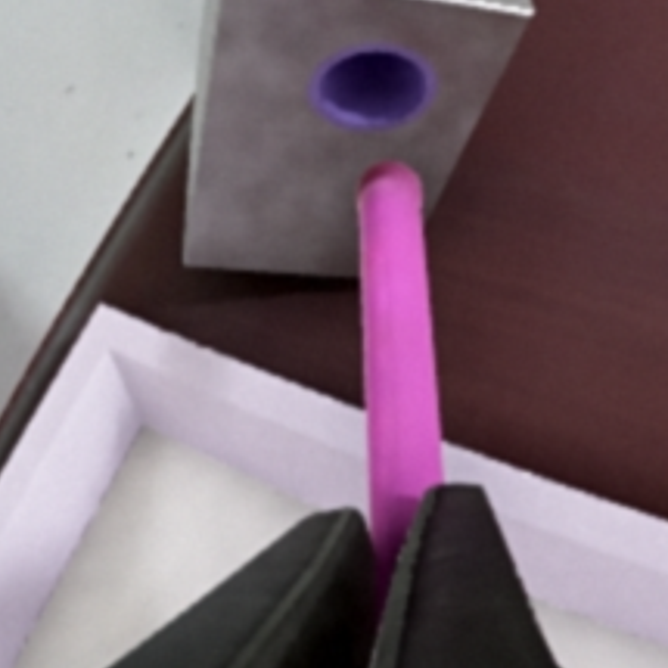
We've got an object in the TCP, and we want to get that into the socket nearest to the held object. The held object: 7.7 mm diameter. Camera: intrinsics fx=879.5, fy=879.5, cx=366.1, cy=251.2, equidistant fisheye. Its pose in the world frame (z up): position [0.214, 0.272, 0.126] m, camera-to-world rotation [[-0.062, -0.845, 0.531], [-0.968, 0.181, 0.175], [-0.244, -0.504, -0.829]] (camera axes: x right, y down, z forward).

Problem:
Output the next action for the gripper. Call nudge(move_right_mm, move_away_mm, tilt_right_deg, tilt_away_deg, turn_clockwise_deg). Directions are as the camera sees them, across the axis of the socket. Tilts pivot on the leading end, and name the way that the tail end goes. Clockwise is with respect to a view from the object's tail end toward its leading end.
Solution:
nudge(-0.8, -5.1, 1, 8, 0)
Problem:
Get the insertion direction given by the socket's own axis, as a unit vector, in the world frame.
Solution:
[1.00, 0.00, 0.00]
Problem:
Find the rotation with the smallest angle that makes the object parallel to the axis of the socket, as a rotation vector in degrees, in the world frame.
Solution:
[0, -8, 0]
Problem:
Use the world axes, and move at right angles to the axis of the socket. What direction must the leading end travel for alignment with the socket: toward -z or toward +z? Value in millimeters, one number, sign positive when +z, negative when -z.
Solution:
+5.2
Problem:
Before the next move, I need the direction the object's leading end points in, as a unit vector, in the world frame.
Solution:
[0.99, 0.00, -0.14]
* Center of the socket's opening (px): [372, 90]
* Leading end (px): [388, 178]
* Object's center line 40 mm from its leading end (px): [406, 482]
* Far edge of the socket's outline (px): [376, 125]
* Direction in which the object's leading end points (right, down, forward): [-0.03, -0.77, 0.64]
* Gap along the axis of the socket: 10.1 mm
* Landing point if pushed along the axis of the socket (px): [382, 116]
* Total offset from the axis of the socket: 5.2 mm
